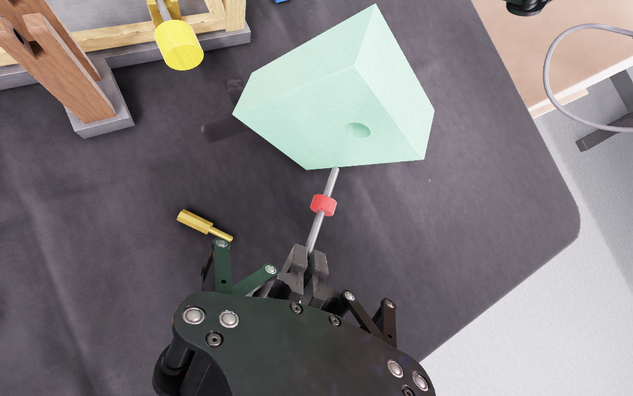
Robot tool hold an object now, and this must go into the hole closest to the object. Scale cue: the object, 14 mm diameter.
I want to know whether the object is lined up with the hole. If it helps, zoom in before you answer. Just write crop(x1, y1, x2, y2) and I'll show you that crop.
crop(270, 90, 440, 260)
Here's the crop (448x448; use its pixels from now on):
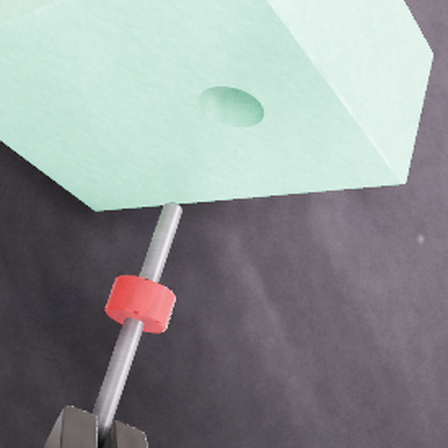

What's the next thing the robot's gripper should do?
Shift the object 6 mm to the right and 5 mm away from the viewer. Then guide it straight in.

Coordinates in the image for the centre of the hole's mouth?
[230, 107]

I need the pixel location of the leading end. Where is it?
[174, 204]

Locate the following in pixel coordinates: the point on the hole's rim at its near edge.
[237, 88]

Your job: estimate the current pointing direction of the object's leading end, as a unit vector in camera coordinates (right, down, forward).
[0.32, -0.91, 0.28]

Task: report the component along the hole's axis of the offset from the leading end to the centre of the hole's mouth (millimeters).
32

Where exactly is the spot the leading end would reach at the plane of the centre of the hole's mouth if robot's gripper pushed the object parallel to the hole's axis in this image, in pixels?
[211, 89]

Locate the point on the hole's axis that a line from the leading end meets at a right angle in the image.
[195, 220]
